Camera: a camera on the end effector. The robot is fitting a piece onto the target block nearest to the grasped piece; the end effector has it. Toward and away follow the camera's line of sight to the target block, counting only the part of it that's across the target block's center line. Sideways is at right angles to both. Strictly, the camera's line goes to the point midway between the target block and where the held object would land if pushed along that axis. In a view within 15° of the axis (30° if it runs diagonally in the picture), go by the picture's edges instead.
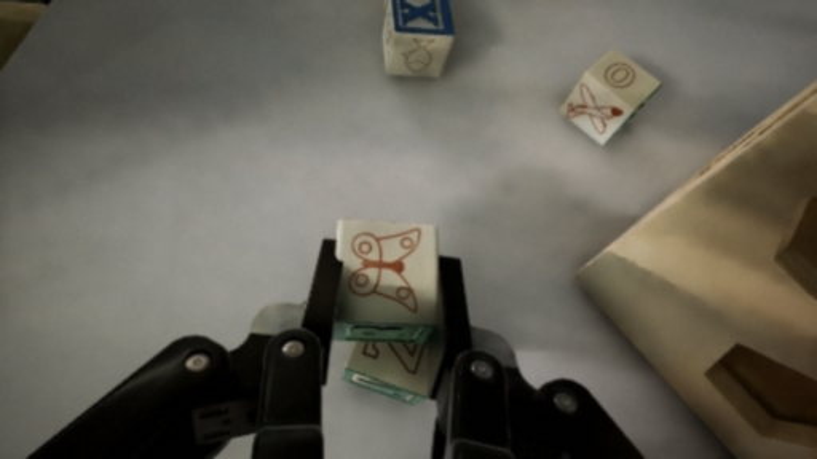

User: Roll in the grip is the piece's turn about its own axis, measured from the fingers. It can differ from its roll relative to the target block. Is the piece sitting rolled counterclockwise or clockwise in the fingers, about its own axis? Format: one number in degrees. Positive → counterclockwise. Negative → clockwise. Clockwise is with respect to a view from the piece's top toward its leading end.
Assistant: 5
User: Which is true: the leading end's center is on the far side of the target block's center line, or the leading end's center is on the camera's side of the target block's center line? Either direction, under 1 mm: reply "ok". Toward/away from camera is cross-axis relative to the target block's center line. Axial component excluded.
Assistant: far side
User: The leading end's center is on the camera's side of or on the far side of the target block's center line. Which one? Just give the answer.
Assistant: far side
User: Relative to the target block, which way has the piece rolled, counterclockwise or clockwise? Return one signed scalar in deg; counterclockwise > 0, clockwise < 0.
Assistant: 18
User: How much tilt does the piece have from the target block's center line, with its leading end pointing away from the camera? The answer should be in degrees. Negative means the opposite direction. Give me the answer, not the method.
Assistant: 2
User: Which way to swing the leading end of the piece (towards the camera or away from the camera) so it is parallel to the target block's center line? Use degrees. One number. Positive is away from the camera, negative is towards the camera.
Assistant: -2
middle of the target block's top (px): (400, 339)
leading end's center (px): (379, 297)
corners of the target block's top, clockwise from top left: (374, 283), (453, 312), (428, 399), (342, 368)
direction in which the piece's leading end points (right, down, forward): [-0.15, 0.39, 0.91]
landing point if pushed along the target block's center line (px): (377, 302)
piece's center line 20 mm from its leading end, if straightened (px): (385, 278)
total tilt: 2°
